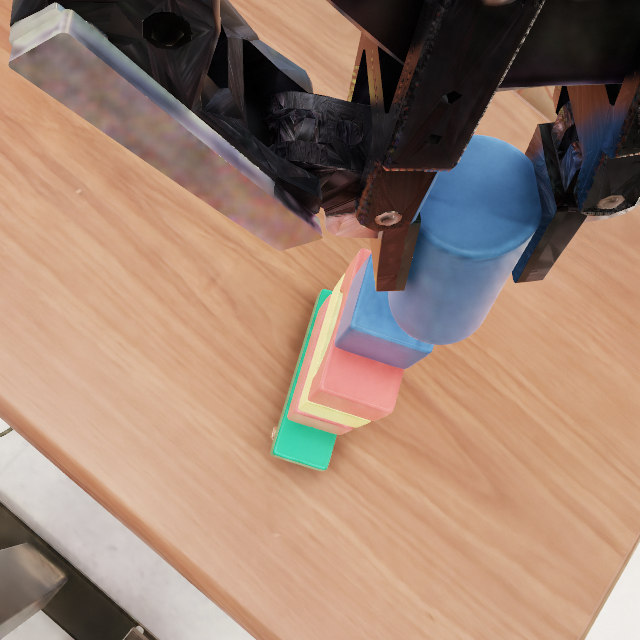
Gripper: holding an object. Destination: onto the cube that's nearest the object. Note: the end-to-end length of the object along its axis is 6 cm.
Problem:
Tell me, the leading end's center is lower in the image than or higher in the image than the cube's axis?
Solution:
Lower
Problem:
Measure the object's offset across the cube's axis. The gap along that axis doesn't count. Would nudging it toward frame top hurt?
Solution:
No
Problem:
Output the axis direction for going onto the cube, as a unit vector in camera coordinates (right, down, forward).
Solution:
[-0.18, 0.26, 0.95]
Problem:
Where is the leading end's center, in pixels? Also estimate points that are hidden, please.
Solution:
(438, 297)
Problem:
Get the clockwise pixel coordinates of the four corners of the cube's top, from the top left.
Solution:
(372, 248), (452, 276), (433, 354), (349, 326)
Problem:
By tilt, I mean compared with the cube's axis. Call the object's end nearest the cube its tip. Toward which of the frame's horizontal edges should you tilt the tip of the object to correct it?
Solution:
Toward the top edge
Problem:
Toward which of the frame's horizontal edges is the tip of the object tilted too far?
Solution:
Toward the bottom edge
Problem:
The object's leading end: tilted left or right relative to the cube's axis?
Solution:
Right
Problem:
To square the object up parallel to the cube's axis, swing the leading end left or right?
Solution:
Left
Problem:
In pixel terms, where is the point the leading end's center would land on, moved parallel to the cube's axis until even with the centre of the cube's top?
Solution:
(410, 321)
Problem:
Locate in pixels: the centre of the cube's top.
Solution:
(402, 300)
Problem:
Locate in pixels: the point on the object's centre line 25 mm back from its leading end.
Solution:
(450, 263)
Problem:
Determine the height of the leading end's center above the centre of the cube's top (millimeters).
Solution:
27.2
